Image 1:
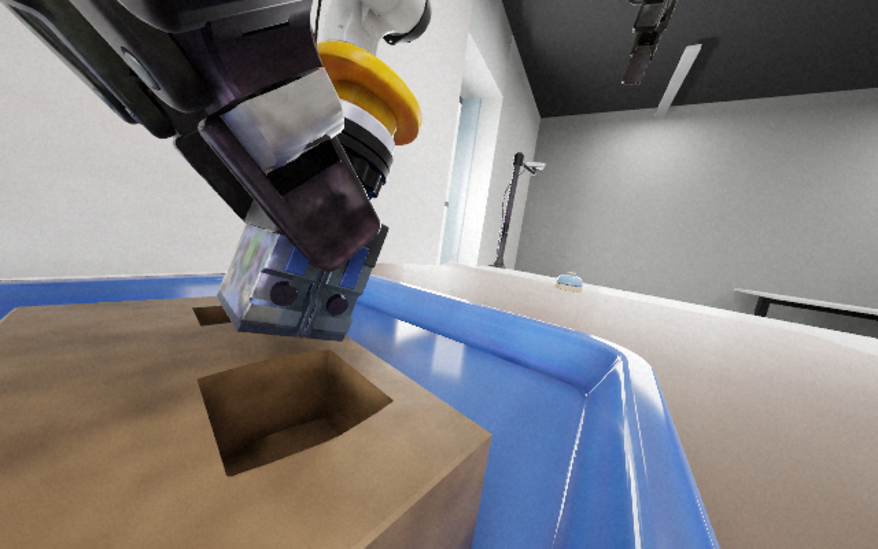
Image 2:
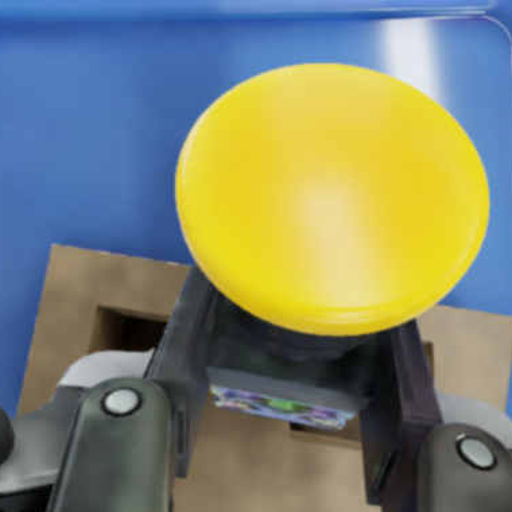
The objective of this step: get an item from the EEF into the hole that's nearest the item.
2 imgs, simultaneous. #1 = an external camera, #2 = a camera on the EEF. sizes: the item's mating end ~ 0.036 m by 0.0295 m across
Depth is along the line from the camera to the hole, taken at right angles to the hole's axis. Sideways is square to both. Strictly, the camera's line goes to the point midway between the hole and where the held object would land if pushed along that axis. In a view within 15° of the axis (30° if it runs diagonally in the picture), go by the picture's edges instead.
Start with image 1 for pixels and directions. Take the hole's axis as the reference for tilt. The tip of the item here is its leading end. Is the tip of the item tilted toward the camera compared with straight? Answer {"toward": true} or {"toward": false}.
{"toward": true}
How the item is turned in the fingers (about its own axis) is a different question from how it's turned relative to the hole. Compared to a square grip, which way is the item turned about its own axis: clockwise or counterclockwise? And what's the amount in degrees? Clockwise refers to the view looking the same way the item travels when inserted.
clockwise, 3°
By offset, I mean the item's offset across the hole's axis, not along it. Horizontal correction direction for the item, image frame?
right
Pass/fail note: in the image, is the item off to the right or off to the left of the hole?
Off to the left
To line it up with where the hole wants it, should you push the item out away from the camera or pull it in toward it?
Pull in
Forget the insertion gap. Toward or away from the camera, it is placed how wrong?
Too far away from the camera
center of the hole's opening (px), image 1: (297, 390)
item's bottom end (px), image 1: (279, 319)
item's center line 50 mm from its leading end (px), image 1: (339, 171)
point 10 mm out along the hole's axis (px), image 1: (299, 352)
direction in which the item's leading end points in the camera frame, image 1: [-0.34, 0.94, -0.07]
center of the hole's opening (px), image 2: (361, 390)
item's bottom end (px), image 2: (286, 368)
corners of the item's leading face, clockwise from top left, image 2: (233, 309), (357, 332), (344, 433), (210, 406)
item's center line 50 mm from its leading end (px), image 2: (307, 280)
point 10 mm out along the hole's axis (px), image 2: (367, 391)
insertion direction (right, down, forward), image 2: [0.05, 0.09, 0.99]
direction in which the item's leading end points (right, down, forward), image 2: [-0.03, 0.36, 0.93]
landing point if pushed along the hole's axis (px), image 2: (286, 369)
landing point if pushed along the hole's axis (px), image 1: (277, 354)
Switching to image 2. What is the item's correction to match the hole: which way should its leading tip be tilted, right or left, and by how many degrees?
Right, 4 degrees
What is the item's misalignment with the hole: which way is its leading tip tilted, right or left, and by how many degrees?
Left, 4 degrees
